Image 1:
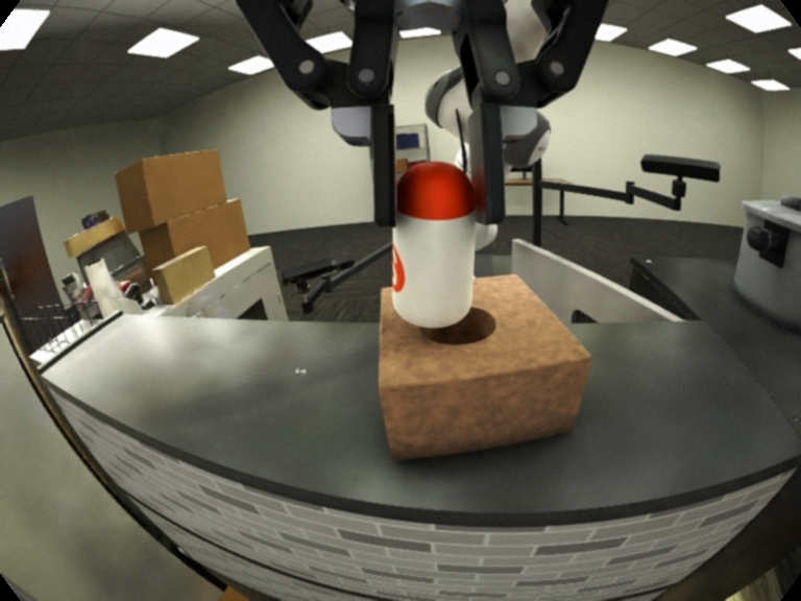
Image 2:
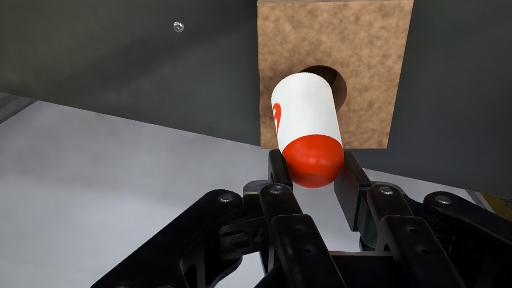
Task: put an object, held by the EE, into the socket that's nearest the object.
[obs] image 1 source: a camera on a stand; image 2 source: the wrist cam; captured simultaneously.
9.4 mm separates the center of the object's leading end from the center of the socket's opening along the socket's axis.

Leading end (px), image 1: [432, 303]
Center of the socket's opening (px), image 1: [457, 323]
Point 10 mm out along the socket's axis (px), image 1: [456, 302]
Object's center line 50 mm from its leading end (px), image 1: [434, 193]
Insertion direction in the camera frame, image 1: [0.10, 0.90, 0.42]
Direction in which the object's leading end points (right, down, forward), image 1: [0.03, 0.77, 0.64]
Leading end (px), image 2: [300, 95]
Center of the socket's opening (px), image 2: [317, 93]
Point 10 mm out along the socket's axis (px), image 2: [319, 100]
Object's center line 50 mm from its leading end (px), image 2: [313, 162]
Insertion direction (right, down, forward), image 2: [0.04, -0.51, 0.86]
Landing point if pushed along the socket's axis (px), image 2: [299, 89]
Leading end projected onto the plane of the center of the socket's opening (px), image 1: [433, 322]
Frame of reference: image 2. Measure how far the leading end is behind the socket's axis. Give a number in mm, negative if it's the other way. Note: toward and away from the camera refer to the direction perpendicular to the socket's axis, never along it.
-5.4
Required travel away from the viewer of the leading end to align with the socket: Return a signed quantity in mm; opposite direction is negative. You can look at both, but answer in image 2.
5.4
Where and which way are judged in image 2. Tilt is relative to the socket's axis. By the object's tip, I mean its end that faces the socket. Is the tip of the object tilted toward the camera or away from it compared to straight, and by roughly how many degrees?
Toward the camera, 15°
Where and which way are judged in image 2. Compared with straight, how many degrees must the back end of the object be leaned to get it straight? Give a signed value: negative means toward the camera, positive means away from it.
-15°
